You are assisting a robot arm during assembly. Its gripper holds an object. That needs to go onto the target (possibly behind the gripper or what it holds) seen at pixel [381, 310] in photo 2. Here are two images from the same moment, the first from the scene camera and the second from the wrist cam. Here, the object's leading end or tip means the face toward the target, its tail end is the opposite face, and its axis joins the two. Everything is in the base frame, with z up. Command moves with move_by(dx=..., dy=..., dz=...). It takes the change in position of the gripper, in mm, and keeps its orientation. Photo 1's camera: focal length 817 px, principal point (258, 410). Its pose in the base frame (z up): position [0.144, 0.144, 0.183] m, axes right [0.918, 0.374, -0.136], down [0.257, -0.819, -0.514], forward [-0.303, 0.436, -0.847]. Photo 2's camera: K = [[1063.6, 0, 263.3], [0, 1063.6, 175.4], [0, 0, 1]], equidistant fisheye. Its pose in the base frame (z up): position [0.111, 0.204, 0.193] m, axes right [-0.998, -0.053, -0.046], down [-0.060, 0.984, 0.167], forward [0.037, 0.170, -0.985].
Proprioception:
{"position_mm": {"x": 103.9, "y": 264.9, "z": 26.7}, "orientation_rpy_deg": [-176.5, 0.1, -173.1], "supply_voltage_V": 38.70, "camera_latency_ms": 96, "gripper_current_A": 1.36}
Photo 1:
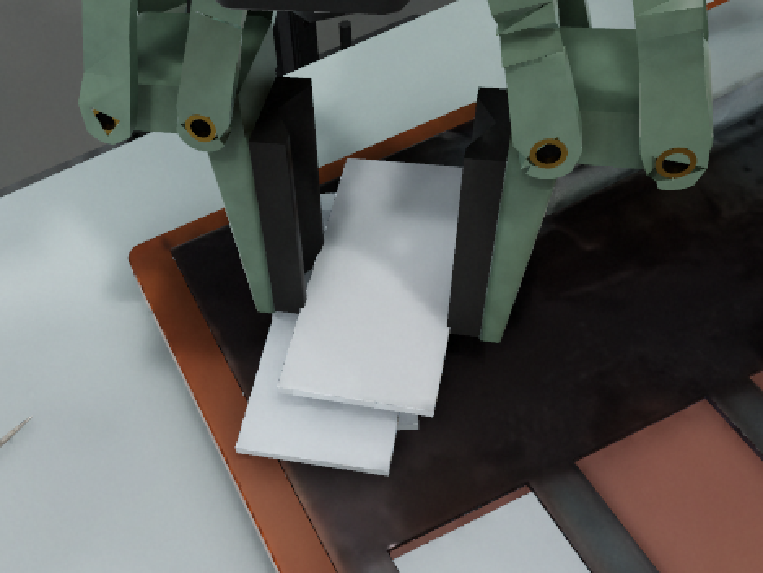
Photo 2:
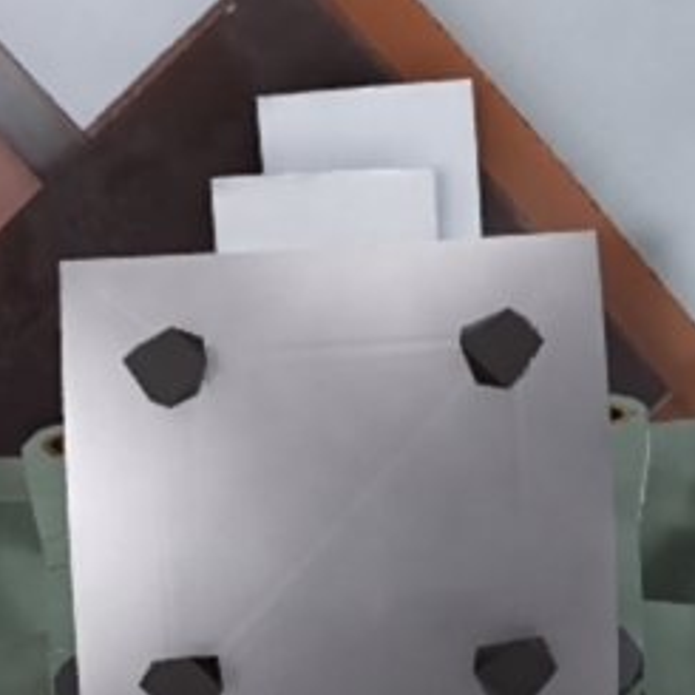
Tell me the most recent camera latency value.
96 ms
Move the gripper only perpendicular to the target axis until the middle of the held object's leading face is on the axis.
move_by(dx=-7.0, dy=-13.2, dz=0.0)
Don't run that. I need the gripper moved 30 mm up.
move_by(dx=0.0, dy=0.0, dz=30.0)
